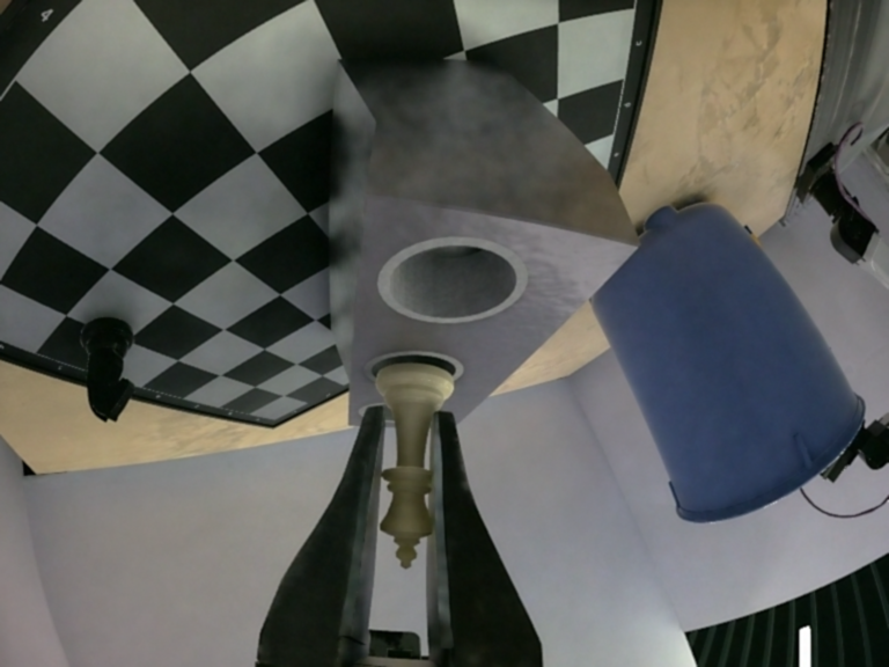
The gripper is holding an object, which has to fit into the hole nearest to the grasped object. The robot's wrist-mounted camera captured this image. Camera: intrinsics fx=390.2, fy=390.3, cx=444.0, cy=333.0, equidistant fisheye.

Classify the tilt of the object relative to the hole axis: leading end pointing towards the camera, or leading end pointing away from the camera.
Away
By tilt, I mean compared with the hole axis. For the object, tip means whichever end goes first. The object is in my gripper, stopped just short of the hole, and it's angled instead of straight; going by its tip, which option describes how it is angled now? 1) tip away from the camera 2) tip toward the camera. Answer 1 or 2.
1
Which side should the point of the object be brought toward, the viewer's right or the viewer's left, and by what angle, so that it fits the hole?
The viewer's left, 4°
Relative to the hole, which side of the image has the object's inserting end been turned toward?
Right
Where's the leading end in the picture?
(415, 378)
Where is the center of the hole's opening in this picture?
(413, 372)
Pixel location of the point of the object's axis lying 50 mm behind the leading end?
(407, 531)
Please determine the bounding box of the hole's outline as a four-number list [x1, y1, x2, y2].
[371, 354, 456, 386]
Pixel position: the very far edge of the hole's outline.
(413, 386)
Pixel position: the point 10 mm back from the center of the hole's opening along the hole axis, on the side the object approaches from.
(414, 400)
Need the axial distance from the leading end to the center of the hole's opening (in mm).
3 mm
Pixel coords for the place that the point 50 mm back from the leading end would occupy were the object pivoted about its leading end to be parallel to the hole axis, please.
(418, 531)
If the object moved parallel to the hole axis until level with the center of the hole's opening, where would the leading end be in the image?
(415, 371)
